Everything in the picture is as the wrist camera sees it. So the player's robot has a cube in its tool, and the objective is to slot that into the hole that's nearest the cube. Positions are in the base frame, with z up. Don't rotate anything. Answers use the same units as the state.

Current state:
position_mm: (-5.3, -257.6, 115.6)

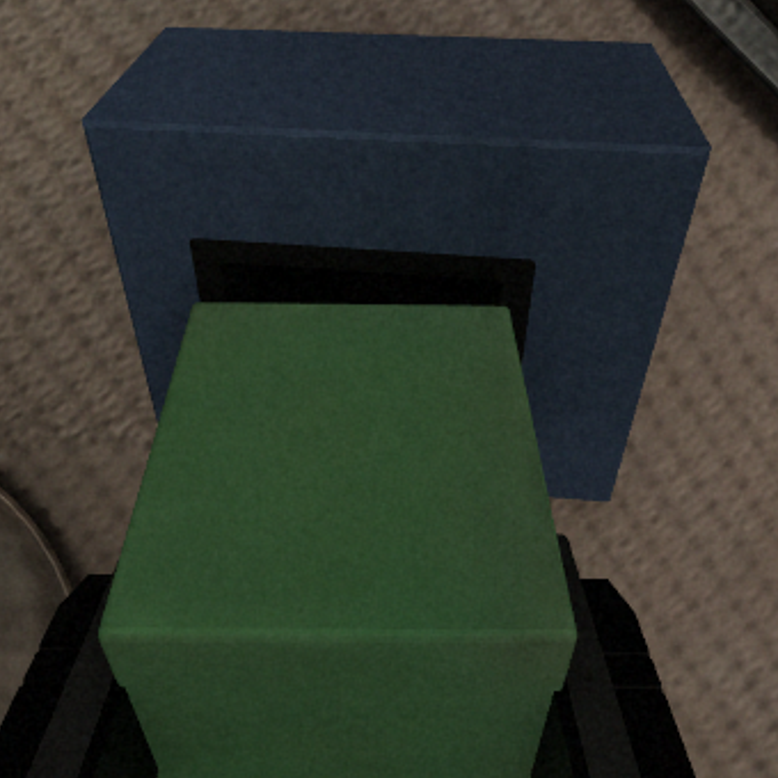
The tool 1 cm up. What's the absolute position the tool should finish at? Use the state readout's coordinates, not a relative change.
(-5.3, -257.6, 125.6)
